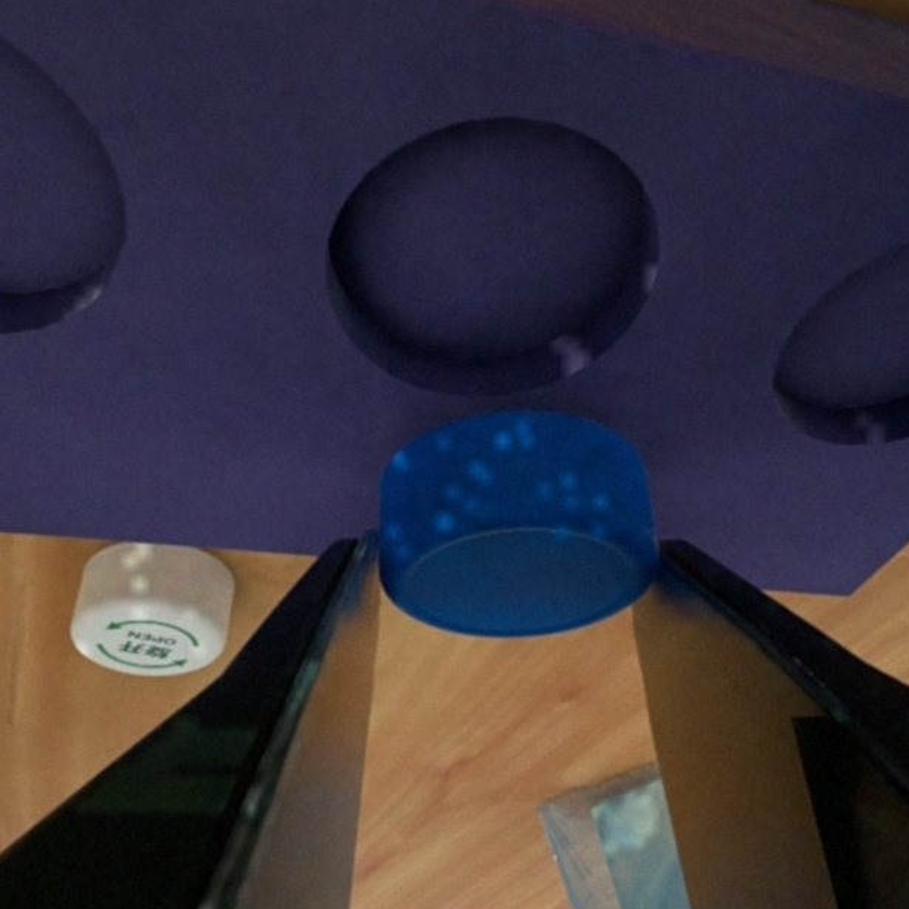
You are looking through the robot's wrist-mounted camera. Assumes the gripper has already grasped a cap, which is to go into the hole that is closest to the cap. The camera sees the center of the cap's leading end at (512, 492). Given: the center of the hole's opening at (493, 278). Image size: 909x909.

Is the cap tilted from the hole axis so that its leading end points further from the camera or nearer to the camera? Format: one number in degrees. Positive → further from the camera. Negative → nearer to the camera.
-5
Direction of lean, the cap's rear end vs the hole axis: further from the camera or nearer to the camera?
Further
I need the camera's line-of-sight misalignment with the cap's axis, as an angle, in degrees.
57 deg
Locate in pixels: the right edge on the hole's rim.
(659, 249)
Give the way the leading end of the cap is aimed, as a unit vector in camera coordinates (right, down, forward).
[-0.02, -0.81, 0.59]
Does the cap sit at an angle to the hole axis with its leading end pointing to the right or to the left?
Right
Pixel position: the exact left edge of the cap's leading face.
(382, 505)
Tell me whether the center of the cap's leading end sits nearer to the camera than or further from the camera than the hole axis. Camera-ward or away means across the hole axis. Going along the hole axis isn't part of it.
Further
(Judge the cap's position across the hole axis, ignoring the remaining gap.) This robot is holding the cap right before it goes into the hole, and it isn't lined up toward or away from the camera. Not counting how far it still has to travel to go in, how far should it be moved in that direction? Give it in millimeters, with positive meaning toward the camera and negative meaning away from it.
+19.0 mm
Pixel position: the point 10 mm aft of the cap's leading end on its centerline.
(517, 570)
